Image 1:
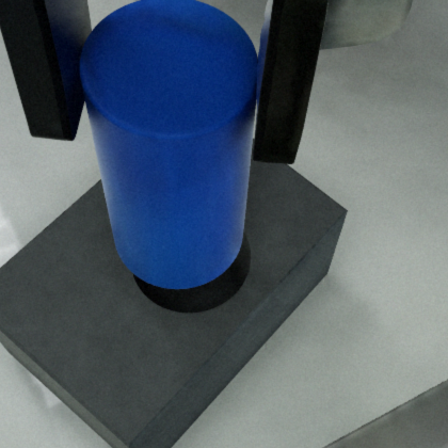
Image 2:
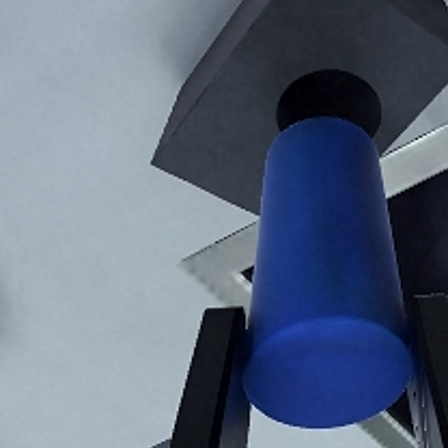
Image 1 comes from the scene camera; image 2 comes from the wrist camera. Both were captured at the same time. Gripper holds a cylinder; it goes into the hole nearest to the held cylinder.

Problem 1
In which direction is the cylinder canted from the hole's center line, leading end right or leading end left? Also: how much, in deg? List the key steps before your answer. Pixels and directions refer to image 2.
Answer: Leading end at (322, 164)
50 mm back along its center line: (328, 323)
If it were straight, that would be at (323, 330)
The difference has a component of 5.4 px right
At about 5.35 px/mm, that's 5.4 / 5.35 = 1.0 mm
Its back end leans asin(1.0 / 50) = 1° that way, so its leading end points left
Final answer: left, 1°
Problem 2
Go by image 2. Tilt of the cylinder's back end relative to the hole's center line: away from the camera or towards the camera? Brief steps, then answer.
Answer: Leading end at (322, 164)
50 mm back along its center line: (328, 323)
If it were straight, that would be at (323, 330)
The difference has a component of 5.8 px towards the camera
At about 3.53 px/mm, that's 5.8 / 3.53 = 1.6 mm
Its back end leans asin(1.6 / 50) = 2° that way, so its leading end points away from the camera
Final answer: towards
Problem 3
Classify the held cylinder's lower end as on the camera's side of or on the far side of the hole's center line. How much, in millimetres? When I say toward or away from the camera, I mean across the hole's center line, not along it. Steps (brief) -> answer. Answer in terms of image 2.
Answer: Image 2: leading end at (322, 164), hole at (329, 115)
Image 1: leading end at (179, 231), hole at (191, 256)
Let g be the gap along the axis, d the offset away from image 2's camera, and s the offset to the right in image 2
s ≈ -1.9 mm
In image 2 it looks 12.6 mm out along the axis: 0.55 g + 0.83 d + 0.01 s = 12.6
In image 1 it looks 6.0 mm out along the axis: 0.41 g - 0.9 d - 0.17 s = 6.0
Solving: g = 19.2 mm, d = 2.5 mm
Final answer: far side, 2.5 mm
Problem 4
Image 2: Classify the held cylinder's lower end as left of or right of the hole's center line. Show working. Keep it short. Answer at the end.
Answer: Leading end at (322, 164), hole at (329, 115)
Gap along the axis ≈ 19.2 mm
Pushed straight in, it lands at (322, 122)
Its miss has a component of 6.6 px left
Scale that way ≈ 3.47 px/mm
Offset = 6.6 / 3.47 = 1.9 mm
Final answer: left
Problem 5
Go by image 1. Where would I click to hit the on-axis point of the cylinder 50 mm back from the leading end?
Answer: (173, 101)
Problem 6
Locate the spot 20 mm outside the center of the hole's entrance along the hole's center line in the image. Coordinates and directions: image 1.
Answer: (188, 221)
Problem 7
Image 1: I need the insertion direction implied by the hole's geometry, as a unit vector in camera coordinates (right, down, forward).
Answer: [-0.10, 0.43, 0.90]
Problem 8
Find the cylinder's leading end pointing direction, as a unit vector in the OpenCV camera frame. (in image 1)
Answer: [-0.12, 0.46, 0.88]
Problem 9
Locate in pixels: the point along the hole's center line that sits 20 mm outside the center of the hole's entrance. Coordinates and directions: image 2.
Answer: (330, 158)
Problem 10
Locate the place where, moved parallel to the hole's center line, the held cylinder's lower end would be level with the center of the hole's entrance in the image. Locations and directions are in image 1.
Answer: (182, 264)
